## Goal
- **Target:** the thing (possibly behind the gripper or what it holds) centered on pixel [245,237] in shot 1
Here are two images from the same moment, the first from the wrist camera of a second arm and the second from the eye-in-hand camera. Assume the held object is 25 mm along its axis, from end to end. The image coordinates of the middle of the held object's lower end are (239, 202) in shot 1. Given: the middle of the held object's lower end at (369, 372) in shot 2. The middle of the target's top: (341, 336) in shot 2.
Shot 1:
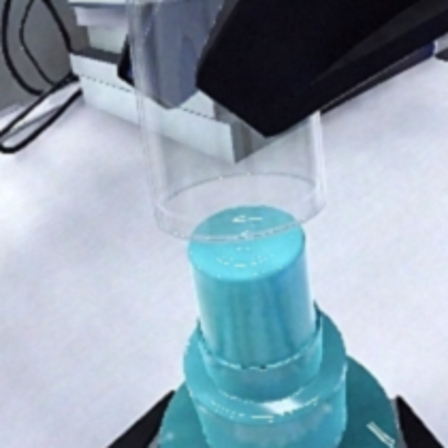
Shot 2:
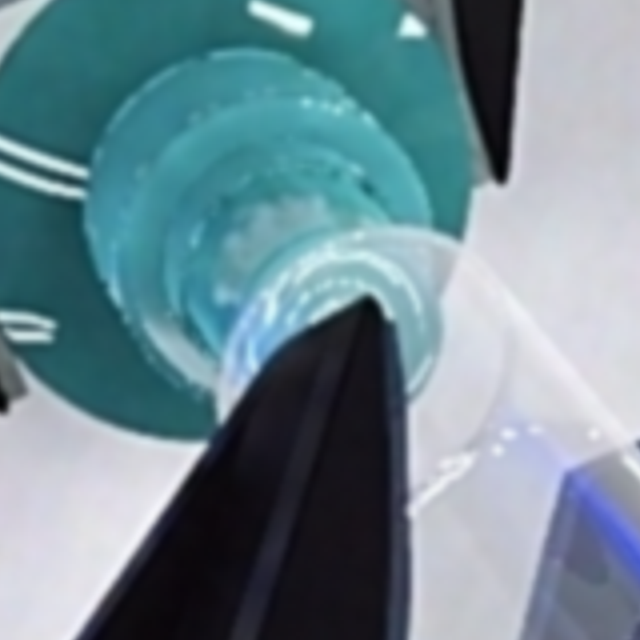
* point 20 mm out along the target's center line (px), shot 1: (226, 78)
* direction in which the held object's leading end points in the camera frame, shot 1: [0.07, 0.91, 0.40]
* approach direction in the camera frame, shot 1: [0.03, 0.81, 0.59]
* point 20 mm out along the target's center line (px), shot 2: (412, 434)
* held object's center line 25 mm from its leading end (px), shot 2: (521, 584)
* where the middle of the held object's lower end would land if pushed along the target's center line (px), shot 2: (356, 354)
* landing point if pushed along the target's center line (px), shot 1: (243, 228)
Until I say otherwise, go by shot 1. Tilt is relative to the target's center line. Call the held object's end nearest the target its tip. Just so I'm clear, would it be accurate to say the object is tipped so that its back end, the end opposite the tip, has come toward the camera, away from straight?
No
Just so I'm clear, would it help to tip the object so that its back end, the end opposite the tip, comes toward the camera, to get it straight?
Yes
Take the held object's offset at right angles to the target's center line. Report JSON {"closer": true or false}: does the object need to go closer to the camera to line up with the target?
{"closer": true}
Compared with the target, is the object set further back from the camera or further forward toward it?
Further back
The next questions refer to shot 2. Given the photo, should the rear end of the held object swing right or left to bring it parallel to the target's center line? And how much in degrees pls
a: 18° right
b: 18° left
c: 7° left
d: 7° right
c
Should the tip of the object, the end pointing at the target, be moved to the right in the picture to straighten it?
Yes
